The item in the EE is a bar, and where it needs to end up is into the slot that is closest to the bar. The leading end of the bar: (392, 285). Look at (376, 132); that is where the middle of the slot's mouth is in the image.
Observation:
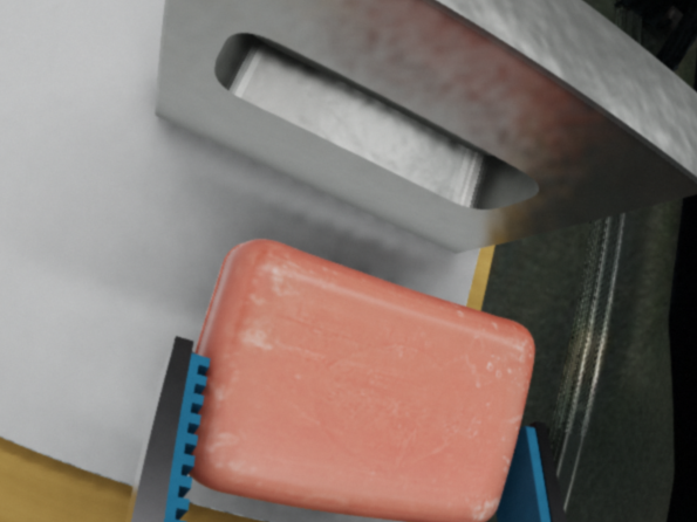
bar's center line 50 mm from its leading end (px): (340, 488)
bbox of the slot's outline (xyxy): [214, 35, 538, 209]
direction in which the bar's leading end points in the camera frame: [0.24, -0.93, 0.29]
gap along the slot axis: 0.0307 m
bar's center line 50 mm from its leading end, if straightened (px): (327, 486)
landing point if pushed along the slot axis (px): (428, 172)
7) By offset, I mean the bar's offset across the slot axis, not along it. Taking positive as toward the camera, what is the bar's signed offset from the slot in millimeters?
-11.9 mm
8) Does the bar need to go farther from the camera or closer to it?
Closer to the camera, by 11.9 mm.
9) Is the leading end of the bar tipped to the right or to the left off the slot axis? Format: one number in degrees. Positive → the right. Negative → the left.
-3.6
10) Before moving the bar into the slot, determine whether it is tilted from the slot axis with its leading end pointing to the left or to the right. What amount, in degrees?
left, 3.6°
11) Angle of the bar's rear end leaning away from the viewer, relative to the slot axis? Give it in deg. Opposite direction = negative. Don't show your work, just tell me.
2.2
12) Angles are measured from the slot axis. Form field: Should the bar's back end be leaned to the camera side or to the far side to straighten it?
The back end should be leaned 2.2° to the camera side.
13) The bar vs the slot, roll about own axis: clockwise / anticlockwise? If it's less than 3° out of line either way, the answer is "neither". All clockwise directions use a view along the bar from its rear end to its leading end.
neither
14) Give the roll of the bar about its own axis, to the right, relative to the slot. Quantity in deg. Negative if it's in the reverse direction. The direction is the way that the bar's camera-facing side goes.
1.5
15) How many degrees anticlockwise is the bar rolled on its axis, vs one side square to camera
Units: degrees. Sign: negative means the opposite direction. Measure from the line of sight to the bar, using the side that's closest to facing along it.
-23.8
